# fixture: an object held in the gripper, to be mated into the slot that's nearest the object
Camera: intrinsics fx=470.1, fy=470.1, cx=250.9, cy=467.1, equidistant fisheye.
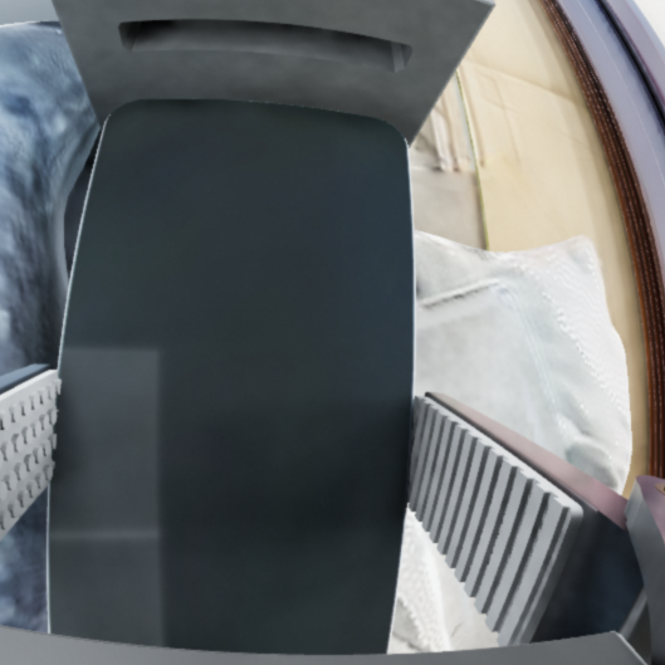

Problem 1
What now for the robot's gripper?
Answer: Shift the object 7.1 mm closer to the camera. Then guide it straight in.
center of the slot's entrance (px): (265,37)
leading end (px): (258,109)
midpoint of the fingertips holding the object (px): (236,419)
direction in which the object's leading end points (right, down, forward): [0.07, -1.00, -0.02]
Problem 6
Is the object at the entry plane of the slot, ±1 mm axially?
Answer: no
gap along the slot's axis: 22.8 mm
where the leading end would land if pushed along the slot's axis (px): (263,55)
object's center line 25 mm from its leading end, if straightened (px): (252,186)
